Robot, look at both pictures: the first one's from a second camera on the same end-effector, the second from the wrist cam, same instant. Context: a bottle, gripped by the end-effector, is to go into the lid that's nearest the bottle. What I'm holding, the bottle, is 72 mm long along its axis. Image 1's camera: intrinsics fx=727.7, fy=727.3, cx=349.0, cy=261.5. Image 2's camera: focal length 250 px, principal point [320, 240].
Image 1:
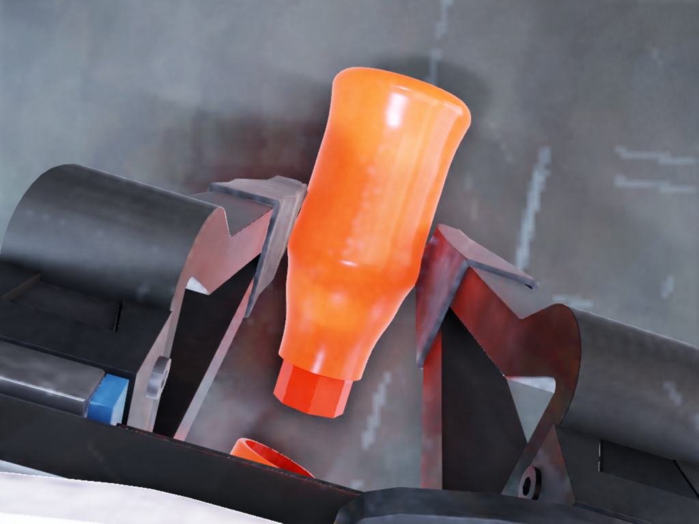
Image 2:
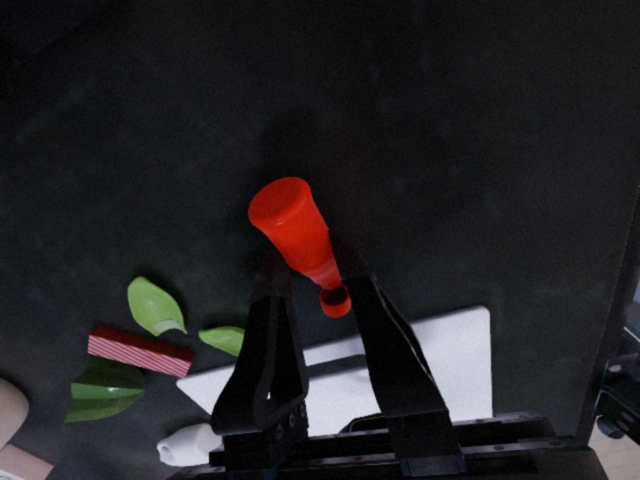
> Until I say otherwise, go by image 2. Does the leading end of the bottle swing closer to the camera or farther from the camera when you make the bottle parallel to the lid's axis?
closer
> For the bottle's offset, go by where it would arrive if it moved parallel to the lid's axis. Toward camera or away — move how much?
1.5 mm toward the camera.
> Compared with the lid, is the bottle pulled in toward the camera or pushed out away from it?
Pushed out
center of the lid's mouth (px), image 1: [280, 460]
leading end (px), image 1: [308, 403]
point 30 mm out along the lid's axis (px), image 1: [348, 338]
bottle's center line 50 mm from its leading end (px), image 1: [376, 185]
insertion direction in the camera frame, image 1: [-0.49, 0.86, -0.13]
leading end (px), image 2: [330, 279]
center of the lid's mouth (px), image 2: [334, 294]
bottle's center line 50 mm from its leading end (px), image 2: [296, 228]
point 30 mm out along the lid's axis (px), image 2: [328, 261]
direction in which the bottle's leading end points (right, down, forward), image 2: [0.37, 0.61, 0.70]
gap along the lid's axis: 13.3 mm
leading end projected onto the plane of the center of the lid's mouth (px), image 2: [333, 292]
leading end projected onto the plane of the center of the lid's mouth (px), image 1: [277, 458]
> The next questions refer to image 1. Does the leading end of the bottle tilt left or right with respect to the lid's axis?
right
